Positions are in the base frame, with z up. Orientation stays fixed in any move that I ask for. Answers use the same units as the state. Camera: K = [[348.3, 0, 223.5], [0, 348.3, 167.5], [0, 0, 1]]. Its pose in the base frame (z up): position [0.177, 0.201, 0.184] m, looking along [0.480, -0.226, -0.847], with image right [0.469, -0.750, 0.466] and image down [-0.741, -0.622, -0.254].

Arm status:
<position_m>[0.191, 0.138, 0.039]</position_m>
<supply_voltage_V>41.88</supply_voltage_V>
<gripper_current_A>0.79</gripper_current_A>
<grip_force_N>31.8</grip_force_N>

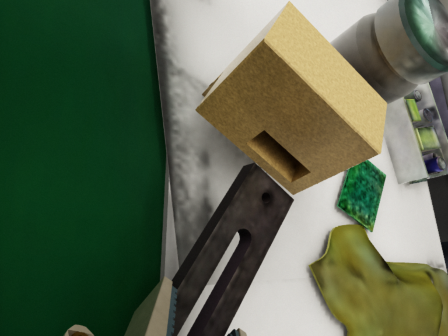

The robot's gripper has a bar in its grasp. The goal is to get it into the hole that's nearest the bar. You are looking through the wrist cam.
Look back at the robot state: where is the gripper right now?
[0.191, 0.138, 0.039]
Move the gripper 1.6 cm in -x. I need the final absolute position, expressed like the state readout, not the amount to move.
[0.175, 0.138, 0.039]
